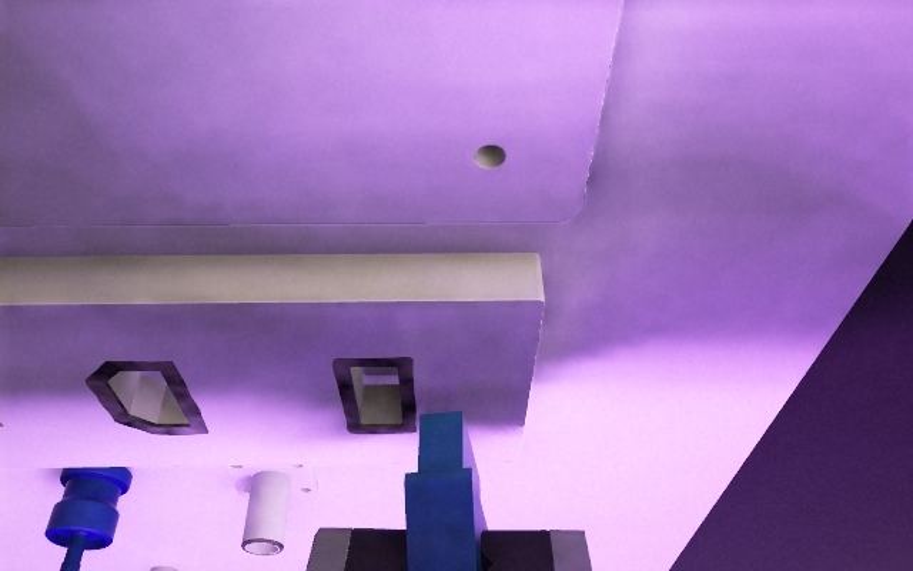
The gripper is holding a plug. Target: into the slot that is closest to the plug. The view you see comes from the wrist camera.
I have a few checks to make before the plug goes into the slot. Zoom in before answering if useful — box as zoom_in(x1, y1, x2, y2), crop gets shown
zoom_in(260, 281, 550, 571)
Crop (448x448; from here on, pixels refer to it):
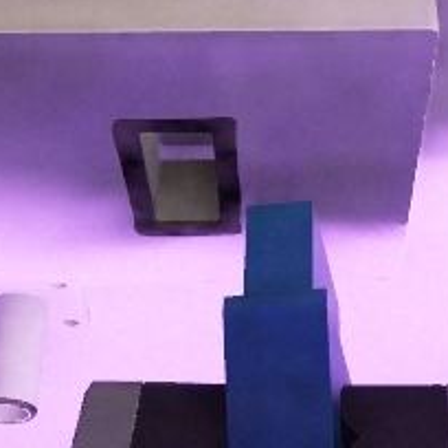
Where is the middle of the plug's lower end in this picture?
(295, 259)
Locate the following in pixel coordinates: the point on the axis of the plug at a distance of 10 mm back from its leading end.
(294, 348)
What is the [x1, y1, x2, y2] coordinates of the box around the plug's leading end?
[246, 199, 339, 312]
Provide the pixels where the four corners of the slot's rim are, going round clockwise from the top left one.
(137, 132), (212, 131), (221, 226), (155, 226)
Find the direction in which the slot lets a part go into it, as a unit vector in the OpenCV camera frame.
[-0.02, -0.78, 0.62]
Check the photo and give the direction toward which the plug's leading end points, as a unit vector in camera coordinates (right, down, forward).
[0.00, -0.69, 0.73]
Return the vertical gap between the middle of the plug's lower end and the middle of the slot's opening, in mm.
8.9
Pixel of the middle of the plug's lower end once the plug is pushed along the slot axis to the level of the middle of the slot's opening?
(294, 181)
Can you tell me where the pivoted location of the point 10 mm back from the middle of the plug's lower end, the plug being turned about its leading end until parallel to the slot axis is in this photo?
(296, 355)
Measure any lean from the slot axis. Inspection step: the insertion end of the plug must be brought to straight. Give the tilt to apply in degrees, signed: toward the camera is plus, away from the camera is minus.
8°
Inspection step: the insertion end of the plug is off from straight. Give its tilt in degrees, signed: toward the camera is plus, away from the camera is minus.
-8°
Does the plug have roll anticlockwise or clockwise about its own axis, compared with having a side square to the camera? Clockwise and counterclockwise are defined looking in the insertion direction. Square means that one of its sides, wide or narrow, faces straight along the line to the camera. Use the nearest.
anticlockwise
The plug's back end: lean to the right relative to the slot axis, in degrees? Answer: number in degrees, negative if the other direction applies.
-2
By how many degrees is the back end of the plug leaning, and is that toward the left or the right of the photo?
2°, toward the left.
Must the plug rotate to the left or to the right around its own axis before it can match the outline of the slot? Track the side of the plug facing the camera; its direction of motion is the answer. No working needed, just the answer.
right
